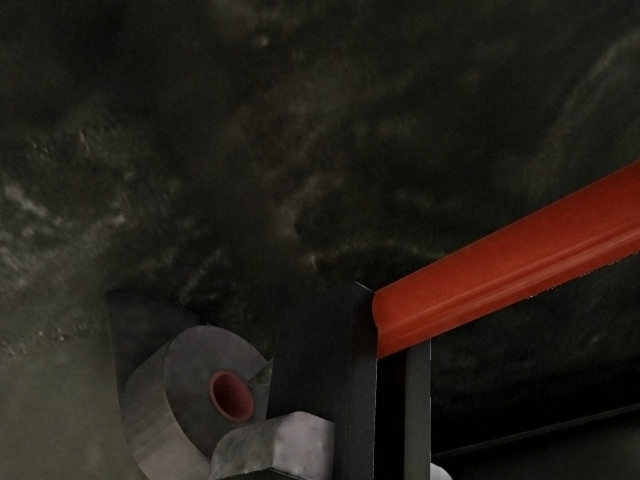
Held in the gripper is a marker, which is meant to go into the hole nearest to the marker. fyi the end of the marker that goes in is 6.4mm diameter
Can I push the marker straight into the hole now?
Not yet. Tilt the marker's back end 8.1° toward the top of the picture and 9.6° to the far side, pivoting on its leading end. Move the marker 1.9 mm to the far side. Then push it straight in.
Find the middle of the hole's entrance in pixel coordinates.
(232, 395)
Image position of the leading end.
(249, 384)
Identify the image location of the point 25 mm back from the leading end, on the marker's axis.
(325, 349)
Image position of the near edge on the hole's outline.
(219, 405)
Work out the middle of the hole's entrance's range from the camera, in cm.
16.2 cm
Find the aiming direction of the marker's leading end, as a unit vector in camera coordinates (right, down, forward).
[-0.69, 0.41, 0.60]
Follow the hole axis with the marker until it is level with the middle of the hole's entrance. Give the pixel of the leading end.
(228, 399)
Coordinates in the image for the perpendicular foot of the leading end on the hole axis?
(253, 380)
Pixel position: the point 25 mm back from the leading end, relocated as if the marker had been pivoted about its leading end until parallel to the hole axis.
(325, 327)
